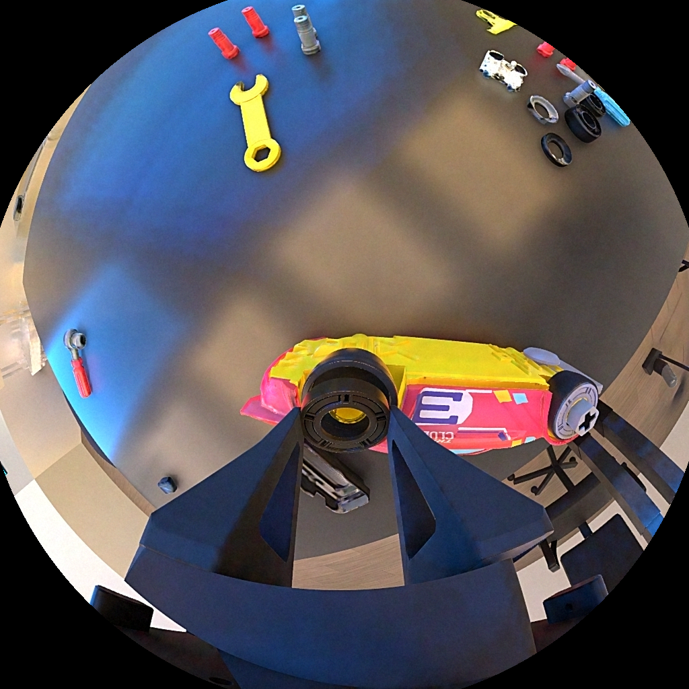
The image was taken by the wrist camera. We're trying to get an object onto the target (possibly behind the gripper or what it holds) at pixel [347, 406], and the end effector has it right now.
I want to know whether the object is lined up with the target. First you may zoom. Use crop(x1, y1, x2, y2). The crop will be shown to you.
crop(300, 350, 430, 480)
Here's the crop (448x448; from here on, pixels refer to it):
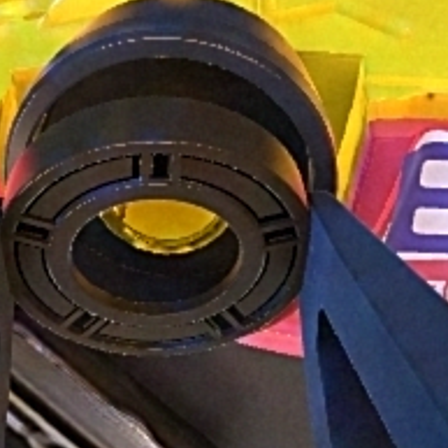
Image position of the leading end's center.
[154, 214]
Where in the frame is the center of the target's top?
[164, 195]
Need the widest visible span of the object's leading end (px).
300 px
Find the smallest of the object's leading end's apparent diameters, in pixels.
212 px
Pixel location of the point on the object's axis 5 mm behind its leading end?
[155, 242]
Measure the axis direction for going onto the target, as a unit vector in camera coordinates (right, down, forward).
[0.11, -0.27, 0.96]
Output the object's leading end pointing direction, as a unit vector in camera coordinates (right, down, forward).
[-0.01, -0.49, 0.87]
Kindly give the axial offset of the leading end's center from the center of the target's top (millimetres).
8.4 mm
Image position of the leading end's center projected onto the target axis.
[157, 227]
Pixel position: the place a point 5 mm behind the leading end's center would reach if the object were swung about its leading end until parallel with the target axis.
[150, 235]
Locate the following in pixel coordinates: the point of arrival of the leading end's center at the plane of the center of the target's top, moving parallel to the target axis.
[161, 182]
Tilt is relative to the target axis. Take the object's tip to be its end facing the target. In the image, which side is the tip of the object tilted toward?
Left
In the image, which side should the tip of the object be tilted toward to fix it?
Right
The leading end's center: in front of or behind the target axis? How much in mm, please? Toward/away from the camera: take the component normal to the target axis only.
In front, 1.9 mm
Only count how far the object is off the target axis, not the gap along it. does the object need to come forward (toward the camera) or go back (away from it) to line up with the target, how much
back, 1.9 mm
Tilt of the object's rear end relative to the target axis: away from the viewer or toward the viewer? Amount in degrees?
Away, 12°
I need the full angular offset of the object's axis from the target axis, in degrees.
15°
